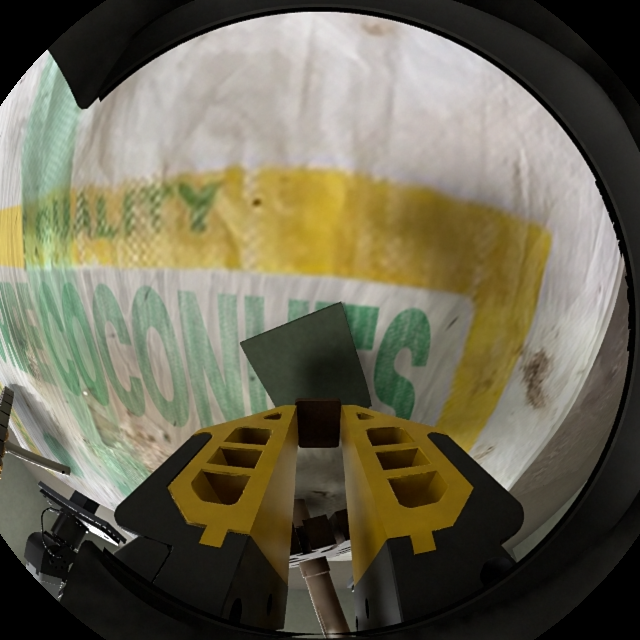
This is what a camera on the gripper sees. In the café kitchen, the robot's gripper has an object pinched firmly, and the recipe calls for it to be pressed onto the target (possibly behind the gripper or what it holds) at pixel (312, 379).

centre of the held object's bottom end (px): (318, 423)
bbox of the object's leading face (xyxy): [294, 397, 340, 444]
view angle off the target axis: 35 degrees
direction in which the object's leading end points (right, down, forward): [0.00, -0.33, 0.94]
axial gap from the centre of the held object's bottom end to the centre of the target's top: 26 mm
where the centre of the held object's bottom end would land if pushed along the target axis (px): (318, 383)
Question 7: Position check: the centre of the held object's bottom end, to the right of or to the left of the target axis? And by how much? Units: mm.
3 mm right
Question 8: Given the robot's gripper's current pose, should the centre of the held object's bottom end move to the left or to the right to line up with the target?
left
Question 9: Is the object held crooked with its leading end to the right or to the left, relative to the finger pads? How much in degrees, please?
Can't tell exactly from this view: somewhere between 27 degrees left and 16 degrees right. I'd look again from closer, or from another side.
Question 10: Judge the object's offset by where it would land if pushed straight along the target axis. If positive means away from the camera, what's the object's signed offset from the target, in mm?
+2 mm
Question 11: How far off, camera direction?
2 mm too far from the camera.
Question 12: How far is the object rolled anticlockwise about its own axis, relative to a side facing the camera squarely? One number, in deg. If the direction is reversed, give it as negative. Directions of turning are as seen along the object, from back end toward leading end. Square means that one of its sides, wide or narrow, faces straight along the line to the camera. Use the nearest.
1
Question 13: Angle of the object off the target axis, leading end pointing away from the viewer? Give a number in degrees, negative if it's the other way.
3
